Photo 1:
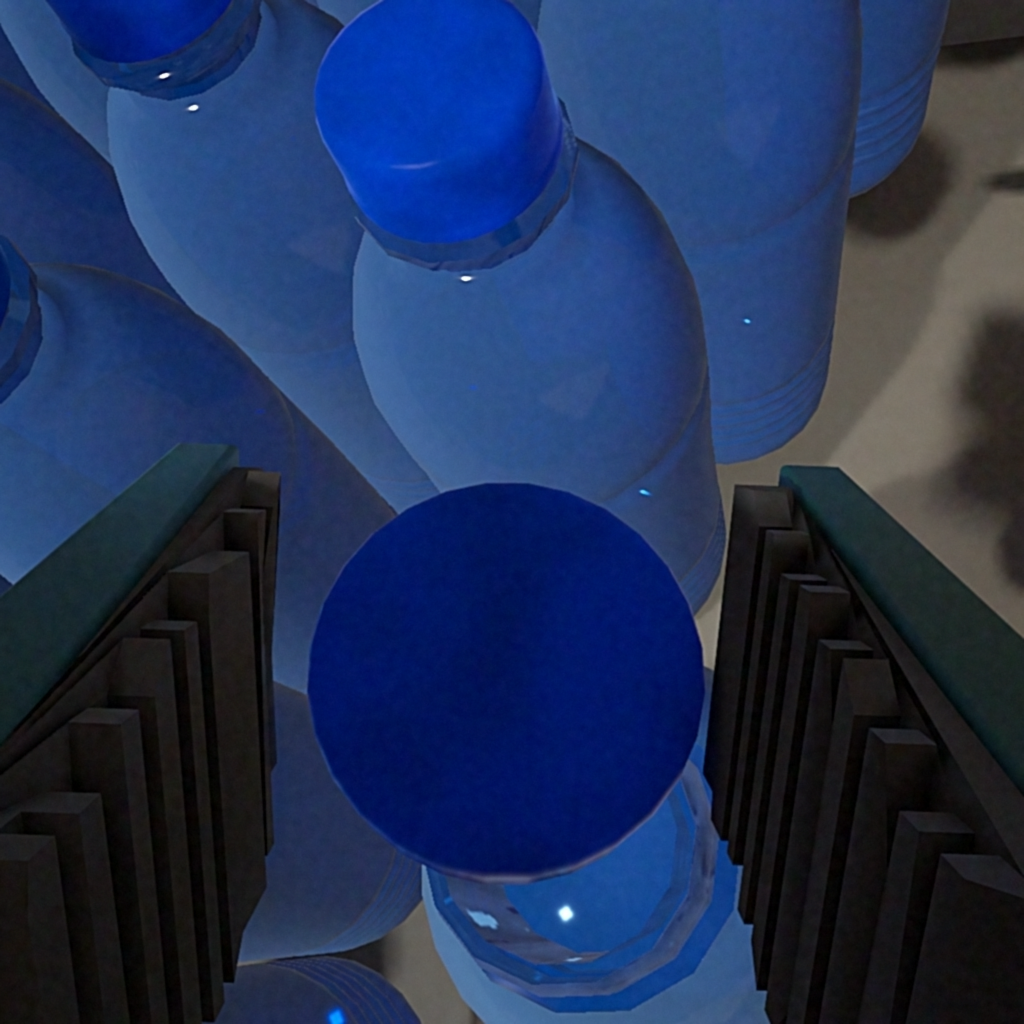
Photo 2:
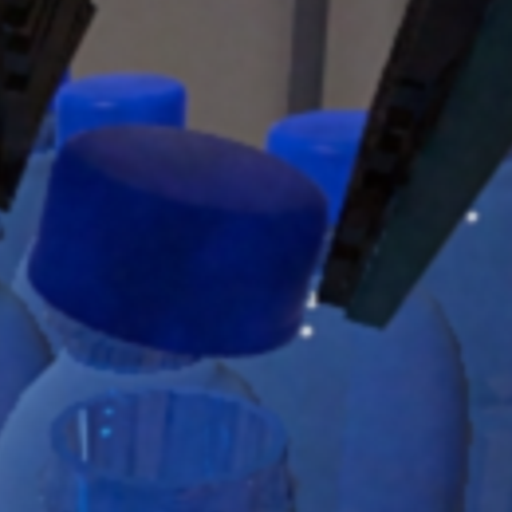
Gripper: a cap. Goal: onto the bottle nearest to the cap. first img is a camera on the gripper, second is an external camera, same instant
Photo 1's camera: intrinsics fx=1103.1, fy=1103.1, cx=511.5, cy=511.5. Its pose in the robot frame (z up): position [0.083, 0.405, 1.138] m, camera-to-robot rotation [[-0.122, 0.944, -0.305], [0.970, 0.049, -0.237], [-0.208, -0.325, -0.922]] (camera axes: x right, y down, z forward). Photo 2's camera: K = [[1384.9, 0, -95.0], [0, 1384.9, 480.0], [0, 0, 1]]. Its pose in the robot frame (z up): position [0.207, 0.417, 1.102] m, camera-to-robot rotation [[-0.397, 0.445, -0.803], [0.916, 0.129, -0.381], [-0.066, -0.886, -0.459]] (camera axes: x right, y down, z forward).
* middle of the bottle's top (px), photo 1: [554, 834]
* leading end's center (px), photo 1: [505, 695]
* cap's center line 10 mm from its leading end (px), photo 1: [506, 673]
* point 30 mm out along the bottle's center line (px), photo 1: [471, 807]
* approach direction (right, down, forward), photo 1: [0.21, 0.33, 0.92]
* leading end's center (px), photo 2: [162, 293]
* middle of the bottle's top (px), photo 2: [167, 432]
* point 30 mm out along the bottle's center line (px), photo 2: [173, 141]
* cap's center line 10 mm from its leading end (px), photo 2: [185, 203]
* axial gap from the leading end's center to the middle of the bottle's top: 11.3 mm
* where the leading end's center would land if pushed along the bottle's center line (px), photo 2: [160, 391]
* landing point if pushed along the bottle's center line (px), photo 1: [531, 717]
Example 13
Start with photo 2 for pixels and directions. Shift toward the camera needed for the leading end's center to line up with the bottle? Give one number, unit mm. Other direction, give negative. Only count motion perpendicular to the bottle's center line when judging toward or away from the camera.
+10.4
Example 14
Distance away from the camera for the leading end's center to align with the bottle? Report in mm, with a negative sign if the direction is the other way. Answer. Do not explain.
-10.4
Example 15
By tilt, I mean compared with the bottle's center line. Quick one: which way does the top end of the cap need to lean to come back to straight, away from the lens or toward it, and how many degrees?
Away from the lens, 2°
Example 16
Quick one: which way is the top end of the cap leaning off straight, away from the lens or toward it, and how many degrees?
Toward the lens, 2°
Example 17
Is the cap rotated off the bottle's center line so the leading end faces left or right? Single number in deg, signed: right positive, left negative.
-13
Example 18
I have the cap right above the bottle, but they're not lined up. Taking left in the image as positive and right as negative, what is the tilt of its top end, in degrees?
-13°
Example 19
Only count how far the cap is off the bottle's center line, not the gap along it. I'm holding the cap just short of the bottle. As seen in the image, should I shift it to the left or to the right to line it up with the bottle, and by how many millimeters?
To the right, 0.8 mm
